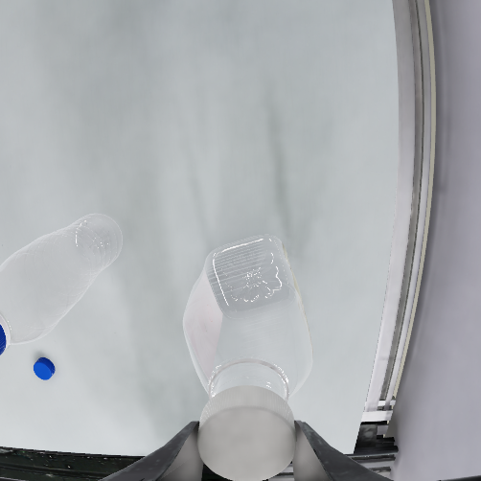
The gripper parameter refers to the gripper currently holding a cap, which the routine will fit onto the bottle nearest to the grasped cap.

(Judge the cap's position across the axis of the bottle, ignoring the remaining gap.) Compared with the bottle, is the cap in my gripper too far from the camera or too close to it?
It's too close to the camera.
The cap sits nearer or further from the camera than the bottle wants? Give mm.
Nearer, 4.7 mm.
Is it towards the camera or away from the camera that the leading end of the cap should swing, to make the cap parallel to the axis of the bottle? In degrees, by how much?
7.2° towards
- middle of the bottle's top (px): (248, 414)
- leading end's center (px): (247, 425)
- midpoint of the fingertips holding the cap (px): (246, 420)
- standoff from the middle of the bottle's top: 12.9 mm
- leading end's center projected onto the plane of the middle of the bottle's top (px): (247, 407)
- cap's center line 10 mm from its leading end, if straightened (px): (246, 441)
